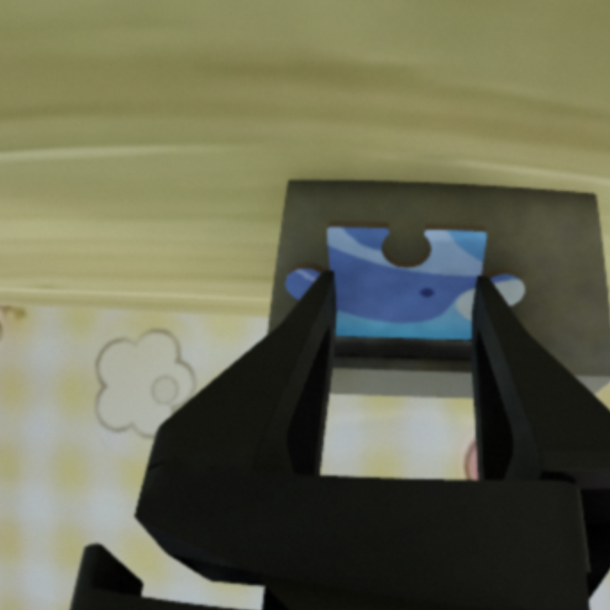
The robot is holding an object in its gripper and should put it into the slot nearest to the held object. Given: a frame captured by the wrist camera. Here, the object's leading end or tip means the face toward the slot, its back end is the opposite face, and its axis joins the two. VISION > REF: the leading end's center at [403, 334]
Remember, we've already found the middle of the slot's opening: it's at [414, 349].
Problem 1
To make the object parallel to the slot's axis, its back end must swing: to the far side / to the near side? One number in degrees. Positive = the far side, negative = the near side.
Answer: -23.4

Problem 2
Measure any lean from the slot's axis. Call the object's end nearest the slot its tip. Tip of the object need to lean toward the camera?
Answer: No

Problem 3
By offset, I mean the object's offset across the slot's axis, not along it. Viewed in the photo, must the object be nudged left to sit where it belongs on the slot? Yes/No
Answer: No

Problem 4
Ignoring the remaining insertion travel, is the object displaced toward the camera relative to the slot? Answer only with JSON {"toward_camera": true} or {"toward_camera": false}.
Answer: {"toward_camera": false}
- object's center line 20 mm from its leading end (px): [405, 283]
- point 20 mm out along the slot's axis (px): [416, 326]
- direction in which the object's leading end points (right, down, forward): [-0.04, 0.67, 0.75]
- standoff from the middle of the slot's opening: 8 mm
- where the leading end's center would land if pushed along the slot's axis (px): [403, 343]
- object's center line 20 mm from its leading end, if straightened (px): [404, 308]
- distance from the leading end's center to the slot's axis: 4 mm
